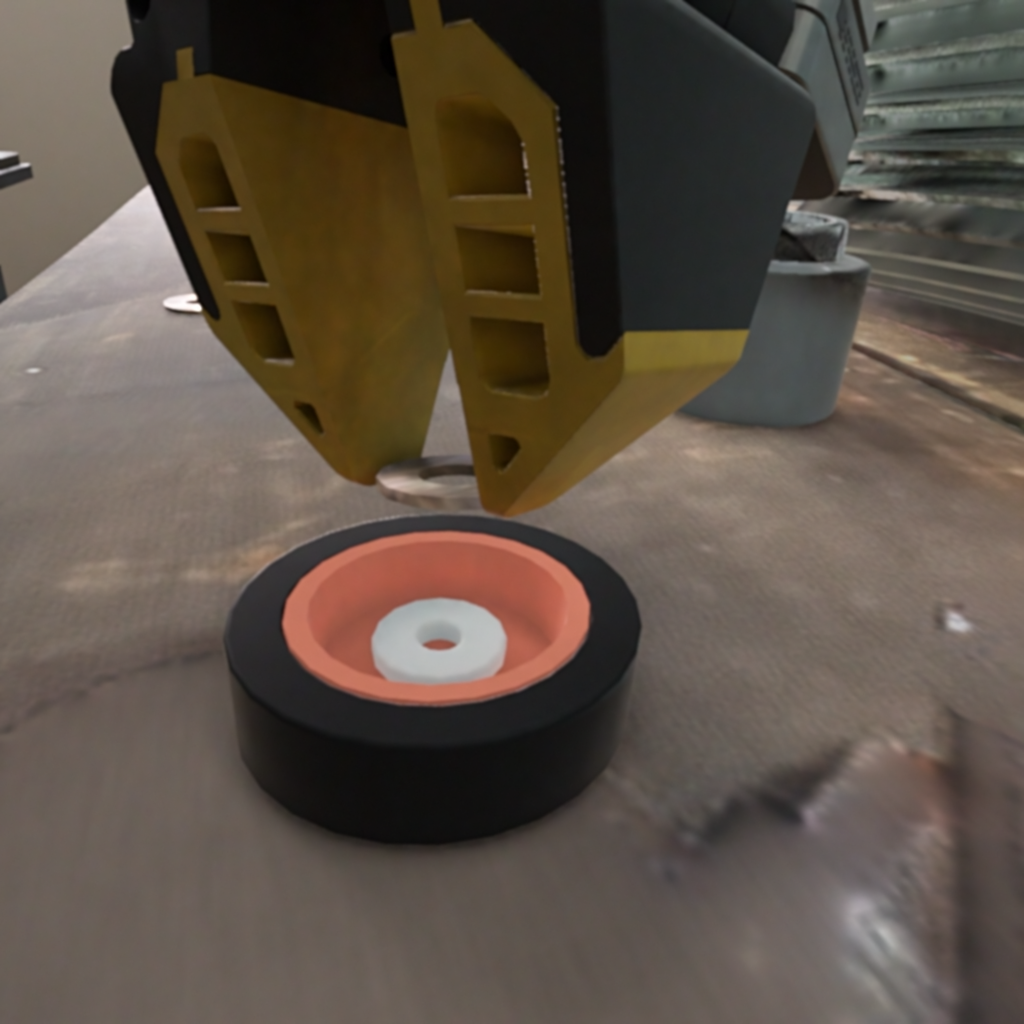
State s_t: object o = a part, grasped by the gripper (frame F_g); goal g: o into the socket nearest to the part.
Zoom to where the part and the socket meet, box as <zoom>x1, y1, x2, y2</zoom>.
<zoom>210, 320, 780, 890</zoom>
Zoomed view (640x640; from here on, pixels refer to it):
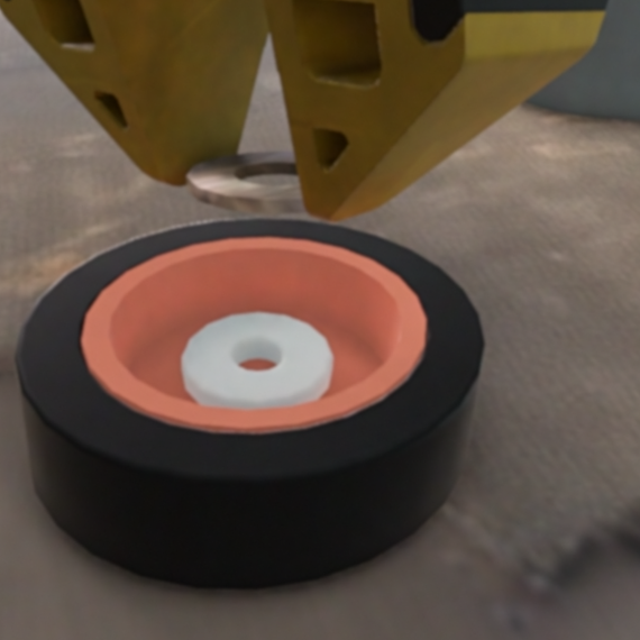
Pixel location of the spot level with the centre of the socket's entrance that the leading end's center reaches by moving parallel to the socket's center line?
(274, 308)
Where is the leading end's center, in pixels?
(278, 186)
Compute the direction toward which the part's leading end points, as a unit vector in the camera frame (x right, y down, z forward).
[-0.02, 0.95, 0.31]
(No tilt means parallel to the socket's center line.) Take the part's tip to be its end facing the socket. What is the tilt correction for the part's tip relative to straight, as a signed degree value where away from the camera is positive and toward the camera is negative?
+10°
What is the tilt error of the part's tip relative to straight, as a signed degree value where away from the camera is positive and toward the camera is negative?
-10°
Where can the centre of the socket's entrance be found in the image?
(258, 316)
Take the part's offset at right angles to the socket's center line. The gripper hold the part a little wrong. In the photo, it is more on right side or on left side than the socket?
Right side
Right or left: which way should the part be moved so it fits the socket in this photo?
left
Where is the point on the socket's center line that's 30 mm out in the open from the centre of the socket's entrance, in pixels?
(262, 138)
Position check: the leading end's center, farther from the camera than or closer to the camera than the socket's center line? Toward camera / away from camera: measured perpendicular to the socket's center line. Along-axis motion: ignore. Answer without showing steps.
Farther
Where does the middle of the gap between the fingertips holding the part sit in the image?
(267, 192)
